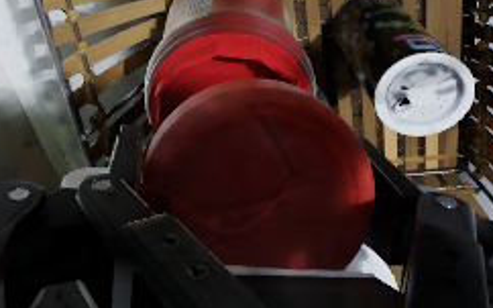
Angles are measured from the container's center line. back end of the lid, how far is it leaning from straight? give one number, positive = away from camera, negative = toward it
-13°
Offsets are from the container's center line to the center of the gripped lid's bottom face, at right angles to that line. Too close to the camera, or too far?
Too close.
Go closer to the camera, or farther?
Farther.
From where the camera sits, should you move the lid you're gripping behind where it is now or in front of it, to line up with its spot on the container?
Behind
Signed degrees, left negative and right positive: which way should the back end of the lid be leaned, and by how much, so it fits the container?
-8°
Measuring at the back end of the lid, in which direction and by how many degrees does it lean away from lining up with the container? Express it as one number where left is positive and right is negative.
-8°
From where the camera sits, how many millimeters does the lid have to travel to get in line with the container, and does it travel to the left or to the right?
6 mm, to the left
